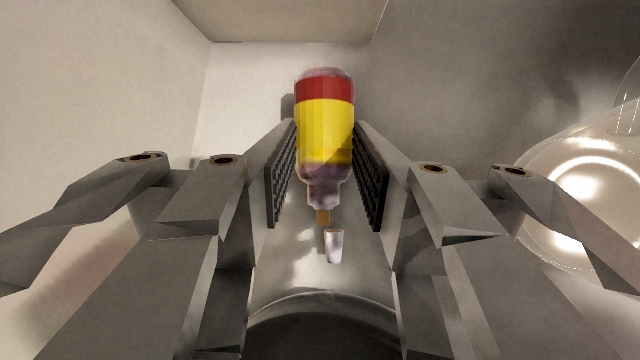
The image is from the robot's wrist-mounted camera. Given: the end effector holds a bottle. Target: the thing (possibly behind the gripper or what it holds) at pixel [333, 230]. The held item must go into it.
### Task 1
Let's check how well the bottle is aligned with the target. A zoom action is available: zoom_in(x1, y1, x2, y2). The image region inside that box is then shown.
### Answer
zoom_in(280, 150, 380, 250)
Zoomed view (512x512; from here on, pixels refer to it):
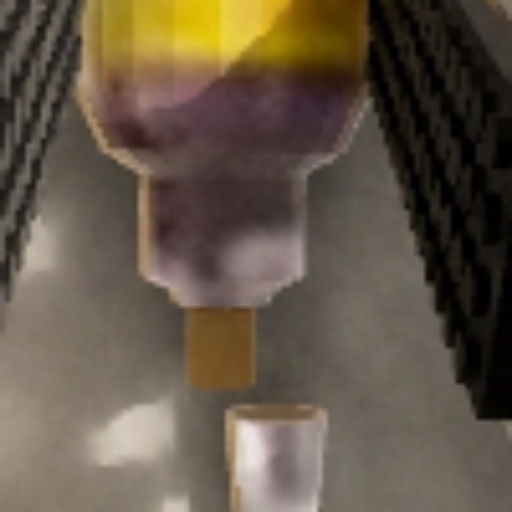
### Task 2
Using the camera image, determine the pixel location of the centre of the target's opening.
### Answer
(275, 413)
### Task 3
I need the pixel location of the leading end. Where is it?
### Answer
(221, 382)
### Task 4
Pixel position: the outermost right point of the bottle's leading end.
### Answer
(256, 383)
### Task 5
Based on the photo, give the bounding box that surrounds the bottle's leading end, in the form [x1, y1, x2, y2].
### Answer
[187, 376, 255, 390]
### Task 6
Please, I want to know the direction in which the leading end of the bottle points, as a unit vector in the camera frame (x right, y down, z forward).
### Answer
[-0.01, 1.00, 0.01]
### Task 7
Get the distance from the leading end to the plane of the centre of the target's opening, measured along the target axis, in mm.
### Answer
3 mm
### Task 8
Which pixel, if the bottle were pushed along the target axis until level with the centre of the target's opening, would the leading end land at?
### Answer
(221, 407)
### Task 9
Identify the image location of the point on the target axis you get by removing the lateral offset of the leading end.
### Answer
(275, 388)
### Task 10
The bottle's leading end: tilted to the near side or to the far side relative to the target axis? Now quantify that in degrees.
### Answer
far side, 1°
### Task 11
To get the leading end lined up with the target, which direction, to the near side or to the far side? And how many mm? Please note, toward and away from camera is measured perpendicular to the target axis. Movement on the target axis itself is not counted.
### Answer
Can't tell exactly from this view: somewhere between 9 mm to the near side and 2 mm to the far side. I'd look again from closer, or from another side.
